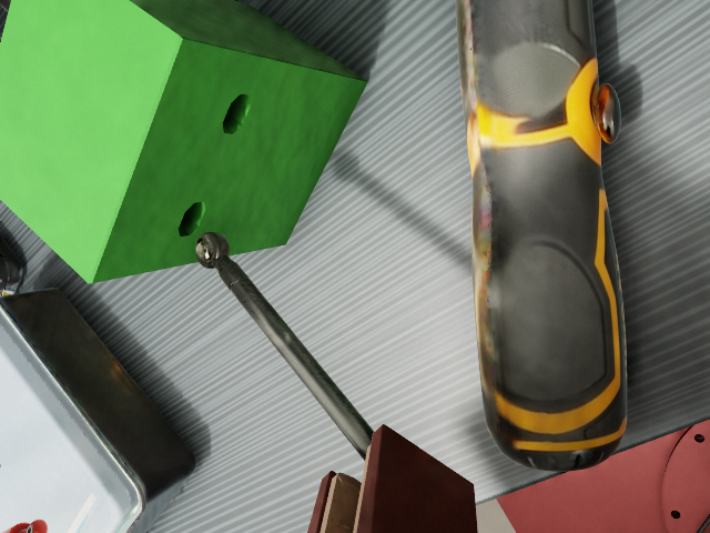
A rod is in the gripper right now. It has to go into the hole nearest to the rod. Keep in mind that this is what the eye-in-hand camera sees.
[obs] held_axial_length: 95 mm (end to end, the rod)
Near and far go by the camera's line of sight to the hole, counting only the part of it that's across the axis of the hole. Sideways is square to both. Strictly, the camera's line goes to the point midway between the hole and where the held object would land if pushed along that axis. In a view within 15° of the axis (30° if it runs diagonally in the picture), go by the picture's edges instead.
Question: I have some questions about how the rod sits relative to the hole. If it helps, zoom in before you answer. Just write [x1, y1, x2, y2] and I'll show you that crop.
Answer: [110, 190, 280, 360]
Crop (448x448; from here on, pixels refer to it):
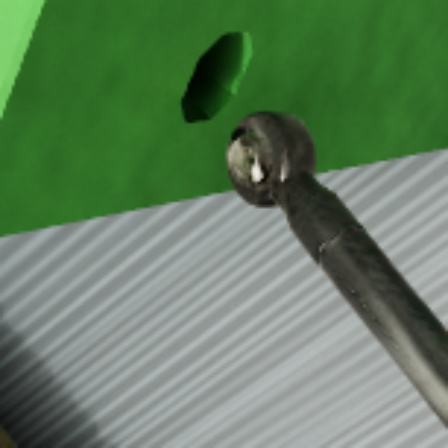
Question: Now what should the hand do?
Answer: Tilt the rod's rear end 10° up in the image and 5° farther from the camera, pivoting on its leading end. Move the rod 2.0 mm up in the image. Then slide it straight in.
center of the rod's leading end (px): [245, 127]
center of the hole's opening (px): [217, 77]
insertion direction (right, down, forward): [-0.75, -0.58, 0.32]
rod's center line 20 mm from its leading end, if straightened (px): [386, 246]
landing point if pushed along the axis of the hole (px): [203, 92]
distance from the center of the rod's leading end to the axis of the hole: 2.0 mm
